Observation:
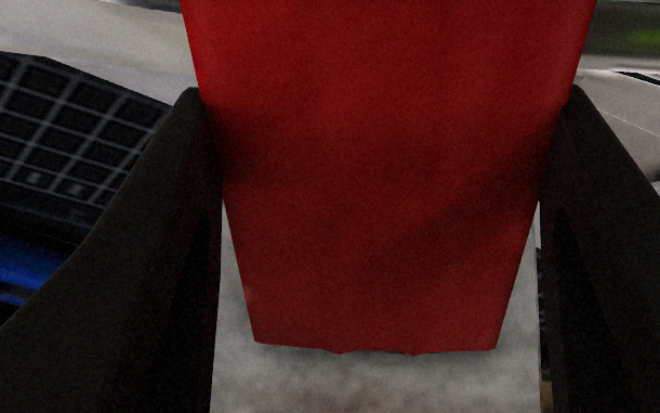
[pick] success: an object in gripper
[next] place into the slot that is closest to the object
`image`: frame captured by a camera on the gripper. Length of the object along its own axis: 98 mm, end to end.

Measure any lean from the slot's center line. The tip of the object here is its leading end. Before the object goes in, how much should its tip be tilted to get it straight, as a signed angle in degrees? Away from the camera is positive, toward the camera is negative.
+4°
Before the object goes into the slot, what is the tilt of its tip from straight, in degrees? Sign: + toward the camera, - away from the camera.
+4°
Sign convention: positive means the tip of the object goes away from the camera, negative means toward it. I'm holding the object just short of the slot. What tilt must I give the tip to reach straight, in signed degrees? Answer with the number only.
4
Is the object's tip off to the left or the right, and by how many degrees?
The right, 6°
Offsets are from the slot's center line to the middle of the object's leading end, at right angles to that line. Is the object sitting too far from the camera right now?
No
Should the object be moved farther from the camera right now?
Yes
